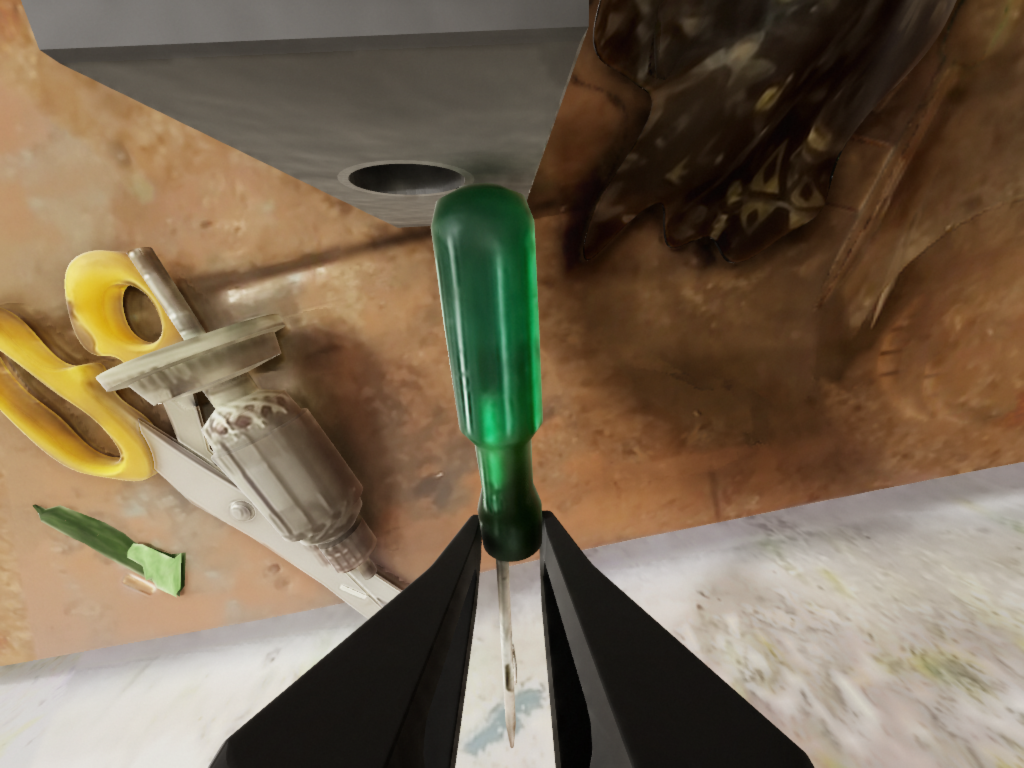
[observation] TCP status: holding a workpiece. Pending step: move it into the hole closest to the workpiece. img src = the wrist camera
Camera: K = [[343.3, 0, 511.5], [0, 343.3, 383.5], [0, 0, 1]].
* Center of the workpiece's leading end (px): (479, 186)
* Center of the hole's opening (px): (409, 181)
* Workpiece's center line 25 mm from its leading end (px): (489, 301)
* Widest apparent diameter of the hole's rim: 117 px
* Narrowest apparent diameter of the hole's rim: 31 px
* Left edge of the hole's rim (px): (350, 182)
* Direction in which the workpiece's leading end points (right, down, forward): [-0.07, -0.95, -0.31]
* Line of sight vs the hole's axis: 76.5°
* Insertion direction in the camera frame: [-0.05, -0.95, -0.30]
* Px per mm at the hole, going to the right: 4.4
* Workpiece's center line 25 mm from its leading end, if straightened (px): (487, 301)
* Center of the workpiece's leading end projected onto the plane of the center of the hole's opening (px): (478, 170)
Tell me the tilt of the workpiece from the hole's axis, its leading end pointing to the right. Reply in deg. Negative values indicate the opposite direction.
-1.1
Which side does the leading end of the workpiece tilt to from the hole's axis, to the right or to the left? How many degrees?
1.1° left
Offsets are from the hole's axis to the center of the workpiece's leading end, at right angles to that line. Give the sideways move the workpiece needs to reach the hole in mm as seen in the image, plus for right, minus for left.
-15.7 mm
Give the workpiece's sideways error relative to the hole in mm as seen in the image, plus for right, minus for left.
+15.7 mm
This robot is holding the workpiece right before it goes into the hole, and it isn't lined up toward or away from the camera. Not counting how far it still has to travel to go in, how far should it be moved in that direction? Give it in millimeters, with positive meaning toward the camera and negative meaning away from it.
-8.1 mm
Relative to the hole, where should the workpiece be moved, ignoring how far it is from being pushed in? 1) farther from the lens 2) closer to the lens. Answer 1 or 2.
1
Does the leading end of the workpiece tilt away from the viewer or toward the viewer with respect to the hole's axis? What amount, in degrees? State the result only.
0.7° toward
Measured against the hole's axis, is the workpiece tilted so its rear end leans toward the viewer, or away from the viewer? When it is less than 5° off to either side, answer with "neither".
neither
